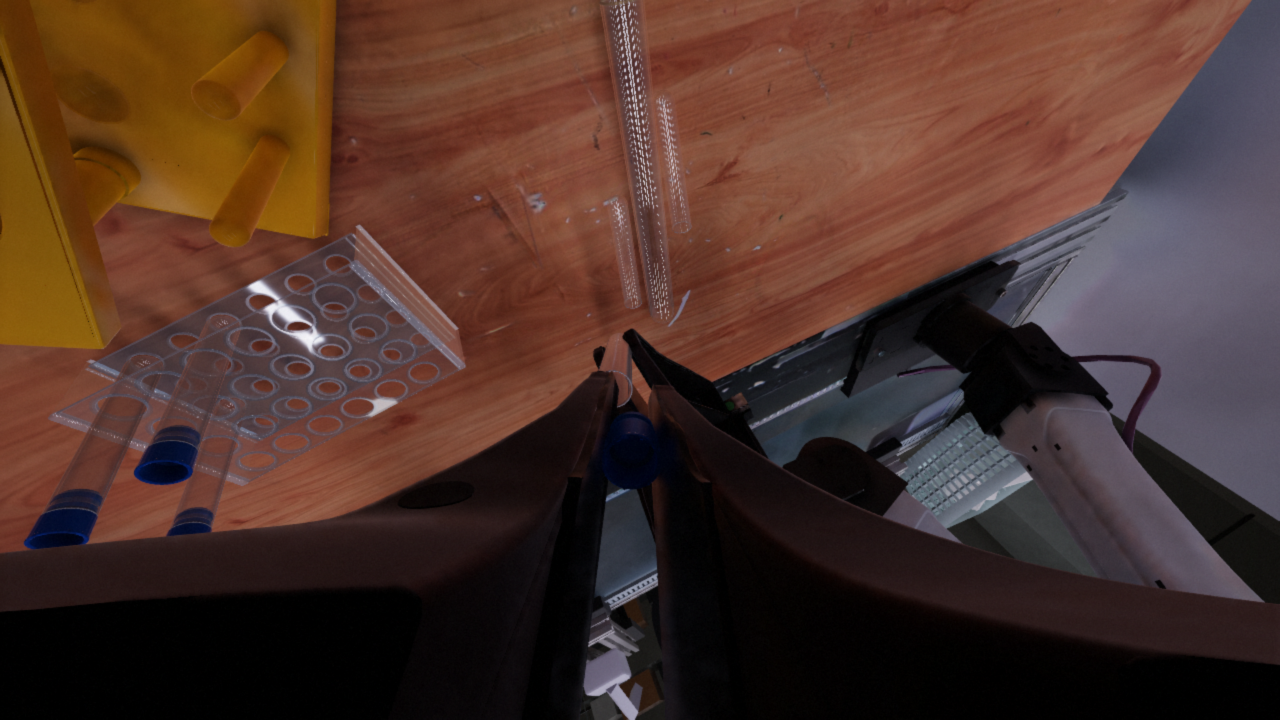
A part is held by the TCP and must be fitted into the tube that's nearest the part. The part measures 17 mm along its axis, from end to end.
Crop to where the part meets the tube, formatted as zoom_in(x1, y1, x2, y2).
zoom_in(530, 340, 690, 500)
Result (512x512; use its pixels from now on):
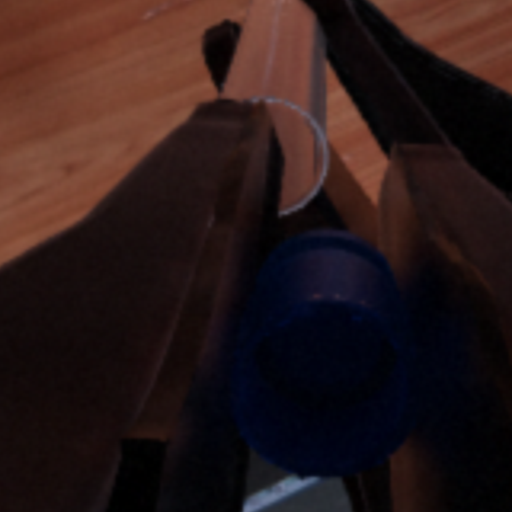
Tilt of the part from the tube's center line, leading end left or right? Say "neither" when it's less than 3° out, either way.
neither
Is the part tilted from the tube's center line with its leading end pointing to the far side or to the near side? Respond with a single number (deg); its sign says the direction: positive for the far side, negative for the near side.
-1
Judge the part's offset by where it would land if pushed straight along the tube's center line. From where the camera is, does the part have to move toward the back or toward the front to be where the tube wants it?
front
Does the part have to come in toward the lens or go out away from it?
in
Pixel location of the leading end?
(326, 288)
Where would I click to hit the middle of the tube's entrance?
(264, 158)
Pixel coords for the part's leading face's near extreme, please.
(331, 221)
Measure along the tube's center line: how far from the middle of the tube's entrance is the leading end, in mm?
25.4 mm
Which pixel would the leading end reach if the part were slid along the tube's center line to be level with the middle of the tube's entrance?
(326, 184)
